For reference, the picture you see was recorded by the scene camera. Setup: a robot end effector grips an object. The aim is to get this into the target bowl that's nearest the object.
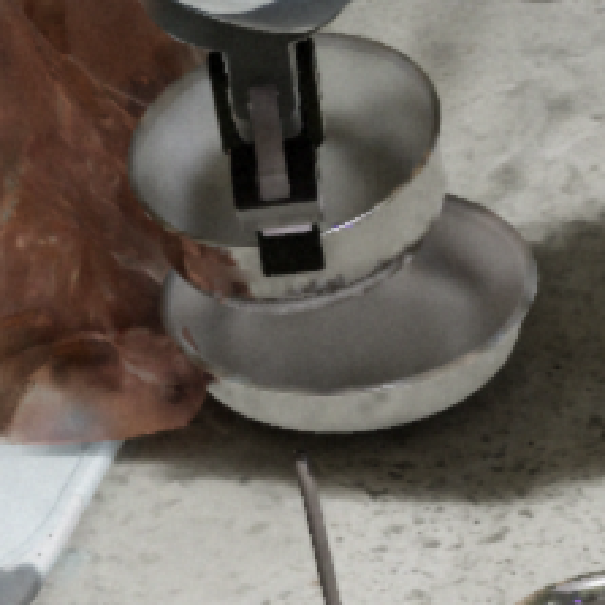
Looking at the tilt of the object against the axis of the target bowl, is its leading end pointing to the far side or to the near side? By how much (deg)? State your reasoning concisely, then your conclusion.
If it were straight, the object would be seen about 58° from end-on
It's seen about 50° from end-on
Its rear end leans 58 - 50 = 8° to the near side, so its leading end points to the far side
So: 8° to the far side
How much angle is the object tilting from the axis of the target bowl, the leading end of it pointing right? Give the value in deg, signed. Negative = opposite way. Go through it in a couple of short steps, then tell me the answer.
Leading end at [307, 226]
10 mm back along its center line: [302, 206]
If it were straight, that would be at [305, 203]
The difference has a component of 3.5 px left
At about 2.85 px/mm, that's 3.5 / 2.85 = 1.2 mm
Its rear end leans asin(1.2 / 10) = 7° that way, so its leading end points right
So: 7
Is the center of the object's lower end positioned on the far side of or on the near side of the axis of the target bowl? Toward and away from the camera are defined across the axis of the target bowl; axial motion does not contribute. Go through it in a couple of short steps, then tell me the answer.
Leading end at [307, 226], target bowl at [347, 284]
Gap along the axis ≈ 18.4 mm
Pushed straight in, it lands at [312, 270]
Its miss has a component of 17.7 px to the far side
Scale that way ≈ 1.54 px/mm
Offset = 17.7 / 1.54 = 11.5 mm
So: Far side
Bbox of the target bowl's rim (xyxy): [168, 188, 527, 386]
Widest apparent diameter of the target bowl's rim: 360 px
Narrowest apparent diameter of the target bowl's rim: 195 px
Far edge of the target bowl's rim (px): [337, 189]
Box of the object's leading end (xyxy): [181, 140, 434, 316]
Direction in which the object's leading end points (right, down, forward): [0.17, 0.70, 0.69]
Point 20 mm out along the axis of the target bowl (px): [342, 237]
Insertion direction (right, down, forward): [0.07, 0.81, 0.58]
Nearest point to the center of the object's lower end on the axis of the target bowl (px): [343, 240]
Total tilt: 11°
